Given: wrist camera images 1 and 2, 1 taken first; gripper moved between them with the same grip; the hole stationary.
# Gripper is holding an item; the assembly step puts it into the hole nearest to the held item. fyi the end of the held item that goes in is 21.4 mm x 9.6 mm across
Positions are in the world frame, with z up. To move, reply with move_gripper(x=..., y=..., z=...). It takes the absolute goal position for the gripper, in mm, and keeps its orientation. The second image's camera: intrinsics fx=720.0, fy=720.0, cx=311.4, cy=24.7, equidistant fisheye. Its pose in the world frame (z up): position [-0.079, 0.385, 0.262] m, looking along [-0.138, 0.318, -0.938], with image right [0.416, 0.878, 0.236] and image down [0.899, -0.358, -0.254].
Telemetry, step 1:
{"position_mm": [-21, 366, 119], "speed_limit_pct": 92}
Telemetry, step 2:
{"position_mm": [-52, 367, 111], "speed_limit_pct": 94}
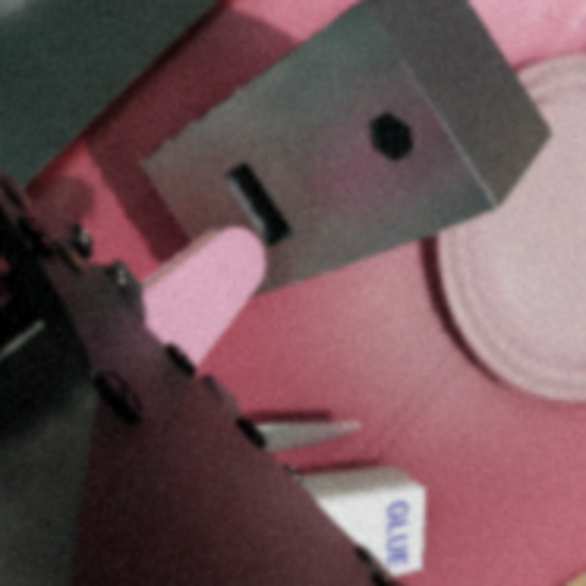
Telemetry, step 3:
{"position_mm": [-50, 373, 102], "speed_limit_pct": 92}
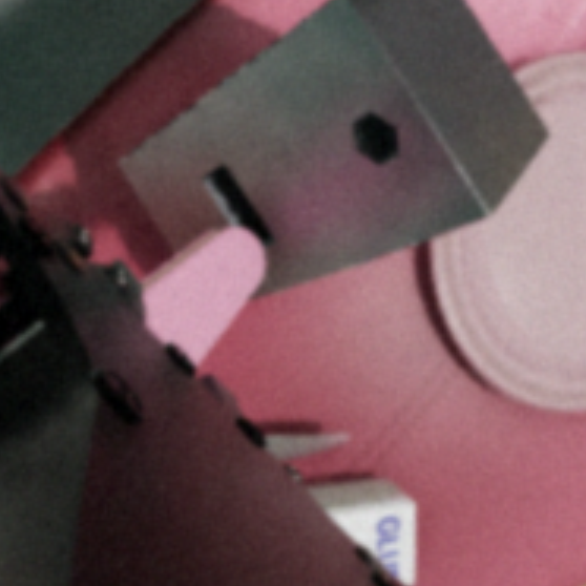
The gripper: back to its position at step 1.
move_gripper(x=-21, y=366, z=119)

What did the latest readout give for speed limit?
92%

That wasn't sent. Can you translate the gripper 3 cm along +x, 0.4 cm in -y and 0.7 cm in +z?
move_gripper(x=-20, y=369, z=109)
